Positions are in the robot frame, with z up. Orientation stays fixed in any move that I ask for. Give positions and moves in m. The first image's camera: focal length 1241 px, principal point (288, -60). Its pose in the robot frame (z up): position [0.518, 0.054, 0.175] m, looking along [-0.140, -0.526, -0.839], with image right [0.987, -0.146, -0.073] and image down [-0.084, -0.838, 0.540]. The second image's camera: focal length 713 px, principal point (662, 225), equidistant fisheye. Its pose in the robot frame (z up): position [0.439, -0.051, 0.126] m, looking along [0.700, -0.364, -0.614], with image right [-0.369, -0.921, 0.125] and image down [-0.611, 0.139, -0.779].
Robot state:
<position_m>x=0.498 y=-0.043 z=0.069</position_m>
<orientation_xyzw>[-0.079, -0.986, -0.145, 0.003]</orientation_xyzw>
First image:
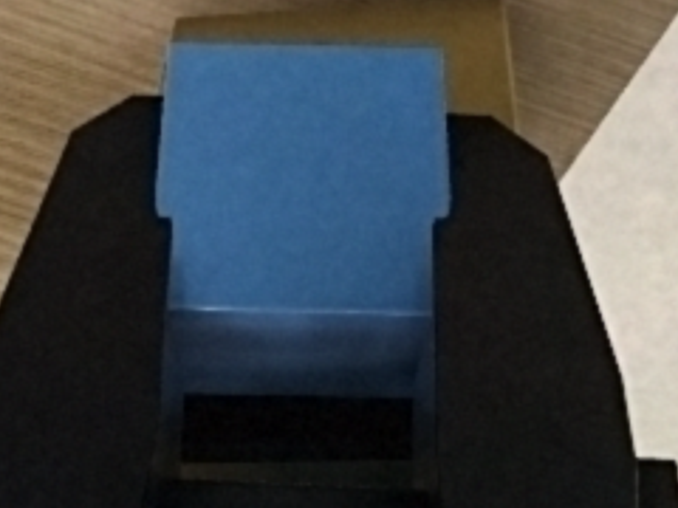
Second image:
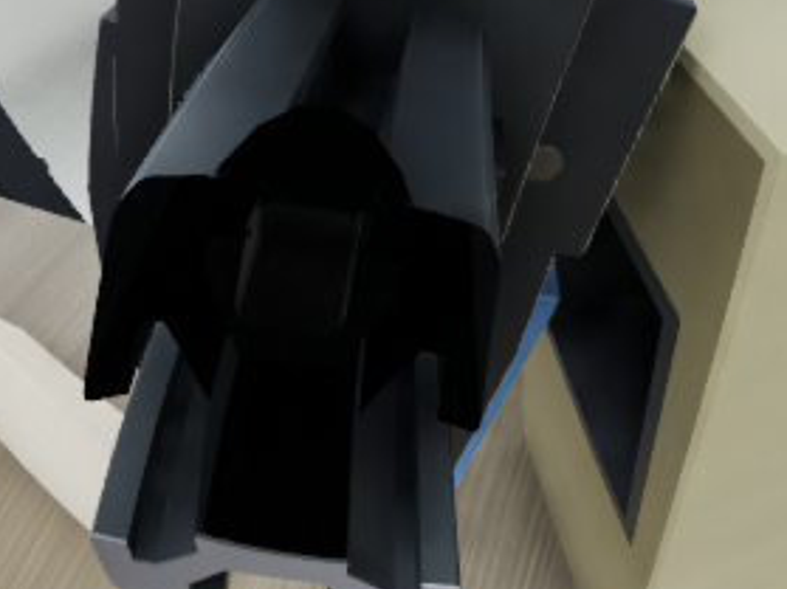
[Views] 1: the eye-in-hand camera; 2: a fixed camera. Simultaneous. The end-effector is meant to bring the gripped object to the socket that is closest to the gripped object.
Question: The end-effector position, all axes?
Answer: x=0.498 y=-0.043 z=0.069

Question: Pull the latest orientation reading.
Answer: [-0.079, -0.986, -0.145, 0.003]
